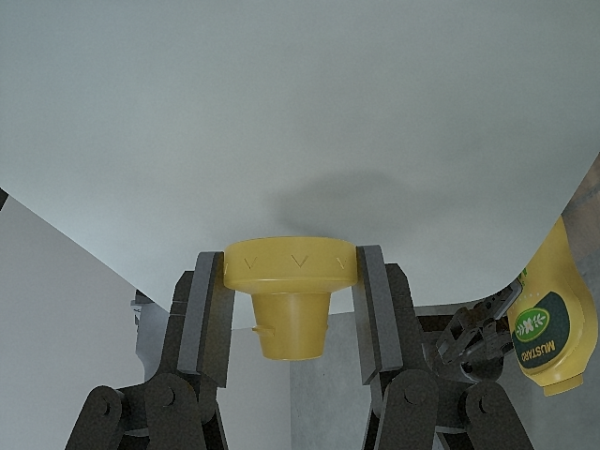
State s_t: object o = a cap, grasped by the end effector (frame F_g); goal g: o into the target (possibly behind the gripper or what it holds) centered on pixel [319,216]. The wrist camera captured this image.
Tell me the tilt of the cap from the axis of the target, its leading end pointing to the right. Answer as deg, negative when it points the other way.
0.0
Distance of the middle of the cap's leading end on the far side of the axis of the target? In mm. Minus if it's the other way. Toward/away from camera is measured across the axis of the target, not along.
+1.9
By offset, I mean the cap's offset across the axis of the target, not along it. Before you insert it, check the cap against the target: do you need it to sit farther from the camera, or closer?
Closer
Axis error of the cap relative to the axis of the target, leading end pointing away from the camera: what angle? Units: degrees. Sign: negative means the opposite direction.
-18.1
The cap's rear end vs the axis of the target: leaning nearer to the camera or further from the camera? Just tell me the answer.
Further
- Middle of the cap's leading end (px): [290, 251]
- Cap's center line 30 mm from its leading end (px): [292, 348]
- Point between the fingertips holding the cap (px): [290, 279]
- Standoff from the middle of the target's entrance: 11.7 mm
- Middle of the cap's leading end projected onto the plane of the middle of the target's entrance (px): [290, 220]
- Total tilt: 18.1°
